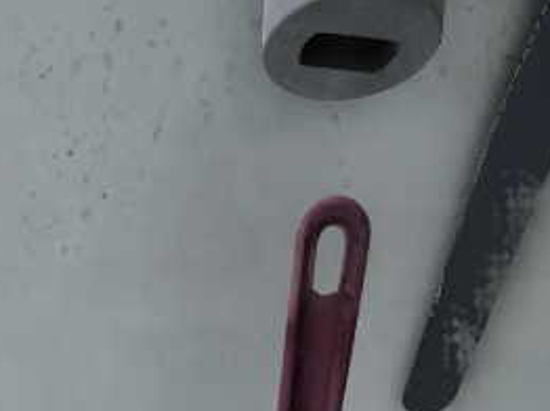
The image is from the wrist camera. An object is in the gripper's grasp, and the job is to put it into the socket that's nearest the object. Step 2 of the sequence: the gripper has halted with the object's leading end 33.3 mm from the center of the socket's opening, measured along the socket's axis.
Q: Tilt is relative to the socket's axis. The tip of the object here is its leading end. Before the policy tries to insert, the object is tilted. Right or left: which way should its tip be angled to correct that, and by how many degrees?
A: Left, 3.2 degrees

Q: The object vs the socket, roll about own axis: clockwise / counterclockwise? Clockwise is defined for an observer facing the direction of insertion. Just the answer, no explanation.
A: Counterclockwise

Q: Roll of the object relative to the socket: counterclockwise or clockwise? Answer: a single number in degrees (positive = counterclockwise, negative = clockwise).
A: +13.5

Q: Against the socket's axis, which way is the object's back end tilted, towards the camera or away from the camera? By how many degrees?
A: 14.4° away

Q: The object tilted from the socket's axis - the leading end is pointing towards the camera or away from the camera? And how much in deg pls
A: 14.4° towards

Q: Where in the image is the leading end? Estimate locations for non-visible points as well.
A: (337, 195)

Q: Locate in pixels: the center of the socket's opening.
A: (347, 53)

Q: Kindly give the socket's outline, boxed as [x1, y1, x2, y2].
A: [299, 32, 399, 72]

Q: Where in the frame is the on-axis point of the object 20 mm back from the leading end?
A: (327, 277)

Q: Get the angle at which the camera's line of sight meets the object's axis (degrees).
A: 84.7

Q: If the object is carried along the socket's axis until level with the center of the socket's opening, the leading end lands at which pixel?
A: (348, 53)

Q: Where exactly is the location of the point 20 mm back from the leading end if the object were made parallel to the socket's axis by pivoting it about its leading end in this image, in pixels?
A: (331, 275)
